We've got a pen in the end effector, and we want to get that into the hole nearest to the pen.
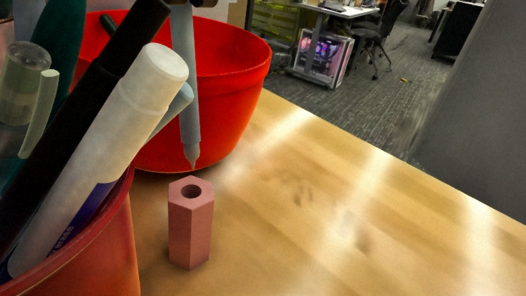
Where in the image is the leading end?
(193, 169)

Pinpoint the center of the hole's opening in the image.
(191, 191)

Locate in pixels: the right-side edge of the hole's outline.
(201, 191)

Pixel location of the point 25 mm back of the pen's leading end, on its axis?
(189, 116)

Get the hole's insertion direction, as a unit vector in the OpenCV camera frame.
[-0.16, 0.82, 0.56]

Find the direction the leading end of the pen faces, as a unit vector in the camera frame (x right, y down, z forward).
[-0.03, 0.90, 0.43]

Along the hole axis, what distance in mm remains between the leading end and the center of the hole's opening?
9.1 mm

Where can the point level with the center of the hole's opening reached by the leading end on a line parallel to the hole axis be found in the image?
(192, 184)

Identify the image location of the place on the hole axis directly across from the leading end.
(191, 175)

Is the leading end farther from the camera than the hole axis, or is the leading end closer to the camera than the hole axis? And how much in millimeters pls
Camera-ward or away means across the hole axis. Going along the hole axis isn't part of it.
4.8 mm farther

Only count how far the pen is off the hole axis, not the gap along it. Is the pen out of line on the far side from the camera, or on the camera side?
On the far side from the camera, 4.8 mm.

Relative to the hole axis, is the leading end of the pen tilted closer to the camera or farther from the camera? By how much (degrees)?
10° closer

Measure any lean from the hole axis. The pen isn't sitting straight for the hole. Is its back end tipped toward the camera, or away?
Away

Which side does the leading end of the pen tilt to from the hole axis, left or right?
right

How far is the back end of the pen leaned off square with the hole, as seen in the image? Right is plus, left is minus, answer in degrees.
-6°
